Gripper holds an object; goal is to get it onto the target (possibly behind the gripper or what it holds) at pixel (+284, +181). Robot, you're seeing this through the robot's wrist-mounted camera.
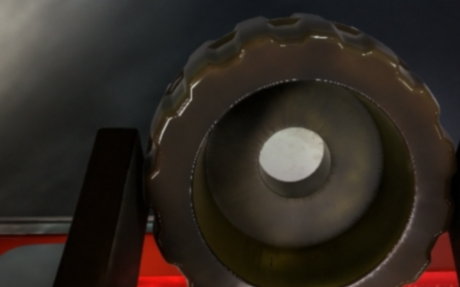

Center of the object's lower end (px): (290,148)
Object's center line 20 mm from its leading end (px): (298,172)
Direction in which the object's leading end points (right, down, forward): [-0.07, -0.17, 0.98]
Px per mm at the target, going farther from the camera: 4.0
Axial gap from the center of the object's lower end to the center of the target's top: 7.9 mm
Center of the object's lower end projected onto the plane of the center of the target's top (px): (287,140)
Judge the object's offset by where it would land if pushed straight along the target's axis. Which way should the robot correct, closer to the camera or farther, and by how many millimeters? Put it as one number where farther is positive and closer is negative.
+9.8 mm
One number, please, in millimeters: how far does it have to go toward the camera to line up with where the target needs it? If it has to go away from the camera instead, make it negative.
-9.8 mm
